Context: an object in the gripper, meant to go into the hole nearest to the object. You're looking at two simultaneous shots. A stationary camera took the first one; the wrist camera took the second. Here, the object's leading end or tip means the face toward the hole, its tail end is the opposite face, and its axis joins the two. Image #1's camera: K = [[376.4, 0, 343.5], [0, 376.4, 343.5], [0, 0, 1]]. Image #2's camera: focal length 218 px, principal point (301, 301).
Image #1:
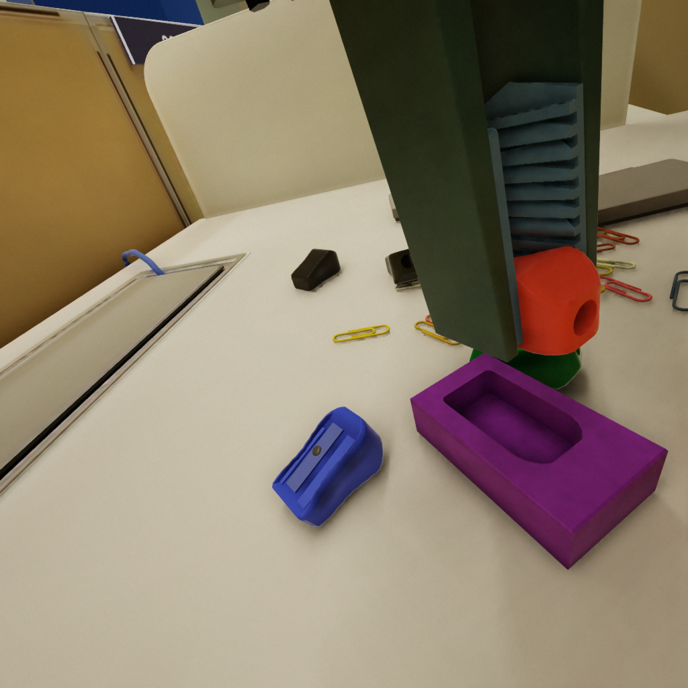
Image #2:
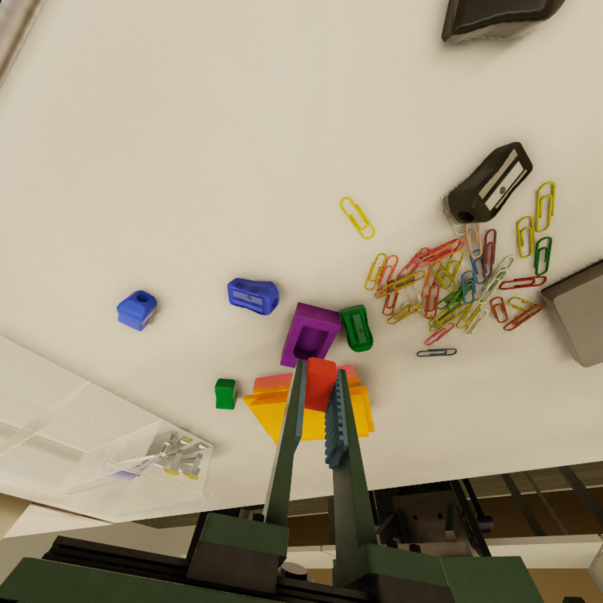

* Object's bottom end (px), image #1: (517, 322)
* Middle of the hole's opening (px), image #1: (509, 412)
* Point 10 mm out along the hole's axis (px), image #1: (509, 387)
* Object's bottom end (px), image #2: (316, 376)
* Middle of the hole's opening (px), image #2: (309, 344)
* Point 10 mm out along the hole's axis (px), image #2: (309, 354)
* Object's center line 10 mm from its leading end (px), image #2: (315, 389)
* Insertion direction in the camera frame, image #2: [0.05, -0.57, 0.82]
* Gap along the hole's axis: 29 mm
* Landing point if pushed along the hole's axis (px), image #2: (315, 345)
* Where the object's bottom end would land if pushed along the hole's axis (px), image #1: (517, 402)
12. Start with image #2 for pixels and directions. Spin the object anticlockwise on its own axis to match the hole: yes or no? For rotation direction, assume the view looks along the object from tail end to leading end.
No
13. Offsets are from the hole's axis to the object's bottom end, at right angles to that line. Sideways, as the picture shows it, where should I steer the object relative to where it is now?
Further left
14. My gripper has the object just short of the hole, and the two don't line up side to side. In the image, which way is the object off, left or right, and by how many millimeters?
Right, 5 mm
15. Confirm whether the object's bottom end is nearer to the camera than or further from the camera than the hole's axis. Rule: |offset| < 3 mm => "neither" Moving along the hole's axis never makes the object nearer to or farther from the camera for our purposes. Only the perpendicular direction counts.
neither
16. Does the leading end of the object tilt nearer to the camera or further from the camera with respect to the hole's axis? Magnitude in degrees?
Further, 3°
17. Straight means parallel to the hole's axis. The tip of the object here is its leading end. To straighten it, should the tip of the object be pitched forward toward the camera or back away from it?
The tip should be pitched forward toward the camera.
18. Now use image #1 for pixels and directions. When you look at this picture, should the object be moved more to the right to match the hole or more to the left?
left
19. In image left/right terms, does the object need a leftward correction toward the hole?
Yes
